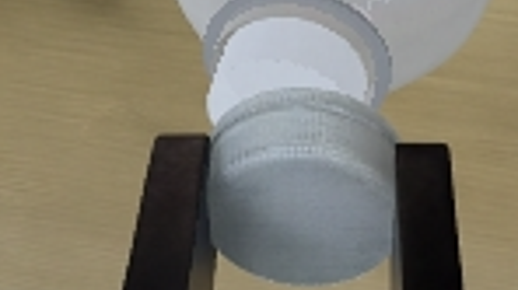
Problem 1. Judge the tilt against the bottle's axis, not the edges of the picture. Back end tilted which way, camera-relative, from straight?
Toward the camera.
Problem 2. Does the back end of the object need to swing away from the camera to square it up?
Yes
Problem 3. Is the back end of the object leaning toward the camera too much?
Yes
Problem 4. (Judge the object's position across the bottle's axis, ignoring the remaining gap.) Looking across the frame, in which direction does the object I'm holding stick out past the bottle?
To the right.
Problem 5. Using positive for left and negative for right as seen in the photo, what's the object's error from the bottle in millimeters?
-4.7 mm
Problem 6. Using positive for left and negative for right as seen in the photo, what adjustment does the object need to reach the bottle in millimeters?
+4.7 mm
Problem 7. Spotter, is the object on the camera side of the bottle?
No
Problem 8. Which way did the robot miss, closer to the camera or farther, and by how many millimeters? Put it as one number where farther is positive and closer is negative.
+1.9 mm
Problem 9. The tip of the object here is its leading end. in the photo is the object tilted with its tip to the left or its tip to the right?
left
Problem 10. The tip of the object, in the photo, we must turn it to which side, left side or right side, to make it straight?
right
